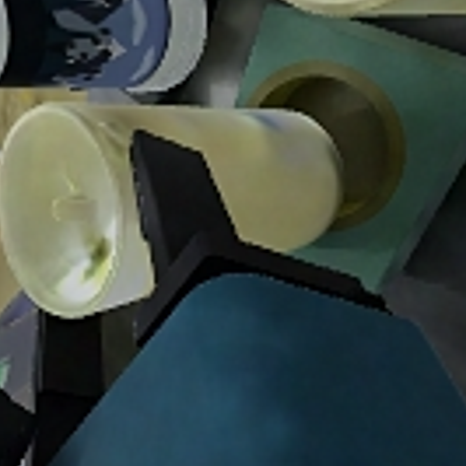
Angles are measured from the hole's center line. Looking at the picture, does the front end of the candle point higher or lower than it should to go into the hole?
lower

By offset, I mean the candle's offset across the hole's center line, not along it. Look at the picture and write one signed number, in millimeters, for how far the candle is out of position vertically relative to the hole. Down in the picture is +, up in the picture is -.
+8 mm

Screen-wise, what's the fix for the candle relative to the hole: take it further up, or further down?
Take it further up on the screen.

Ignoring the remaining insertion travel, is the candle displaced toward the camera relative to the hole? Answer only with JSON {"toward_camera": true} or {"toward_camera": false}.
{"toward_camera": false}

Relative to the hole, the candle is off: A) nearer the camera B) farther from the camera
B

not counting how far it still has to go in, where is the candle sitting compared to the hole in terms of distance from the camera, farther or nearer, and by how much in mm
farther, 21 mm
